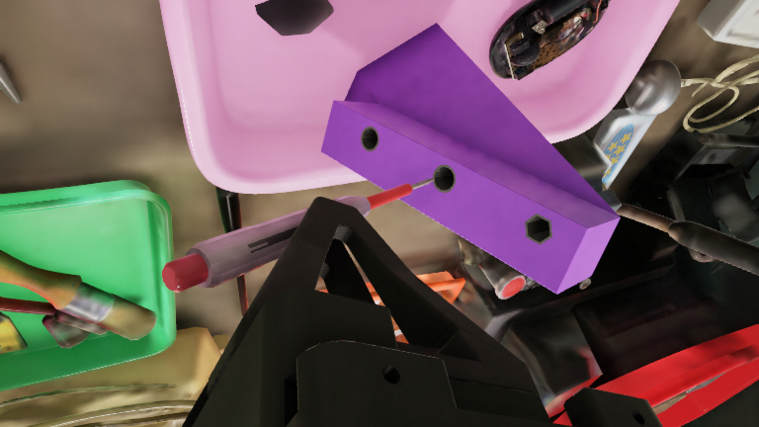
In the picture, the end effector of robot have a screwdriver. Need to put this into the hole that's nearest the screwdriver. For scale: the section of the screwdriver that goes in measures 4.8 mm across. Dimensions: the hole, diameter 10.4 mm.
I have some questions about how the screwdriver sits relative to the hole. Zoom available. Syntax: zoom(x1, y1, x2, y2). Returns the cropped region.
zoom(370, 130, 470, 230)
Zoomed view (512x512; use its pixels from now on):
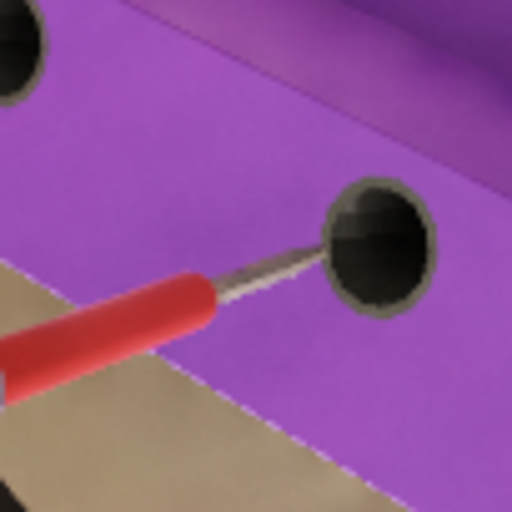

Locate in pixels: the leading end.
[323, 250]

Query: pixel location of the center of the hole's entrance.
[378, 247]

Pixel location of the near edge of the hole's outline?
[428, 242]

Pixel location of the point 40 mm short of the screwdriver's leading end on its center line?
[72, 345]

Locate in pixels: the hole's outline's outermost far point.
[329, 251]

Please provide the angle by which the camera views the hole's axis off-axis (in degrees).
35°

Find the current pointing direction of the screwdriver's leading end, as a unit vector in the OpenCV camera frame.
[0.55, -0.23, 0.80]

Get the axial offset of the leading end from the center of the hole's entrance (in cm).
0.33 cm

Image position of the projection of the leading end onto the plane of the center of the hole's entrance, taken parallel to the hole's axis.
[345, 248]

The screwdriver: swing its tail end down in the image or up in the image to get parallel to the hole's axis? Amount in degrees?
up, 8°

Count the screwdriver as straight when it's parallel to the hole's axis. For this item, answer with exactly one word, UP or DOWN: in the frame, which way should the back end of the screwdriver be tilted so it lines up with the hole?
UP

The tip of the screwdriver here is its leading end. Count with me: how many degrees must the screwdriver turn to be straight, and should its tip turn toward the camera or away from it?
7 degrees, toward the camera.

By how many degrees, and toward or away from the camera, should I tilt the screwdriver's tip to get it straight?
7 degrees, toward the camera.

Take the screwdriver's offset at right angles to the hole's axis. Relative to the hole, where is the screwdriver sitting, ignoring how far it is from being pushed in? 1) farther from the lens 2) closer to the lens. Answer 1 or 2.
1

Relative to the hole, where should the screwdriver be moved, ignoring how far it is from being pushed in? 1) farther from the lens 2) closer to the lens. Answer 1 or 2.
2
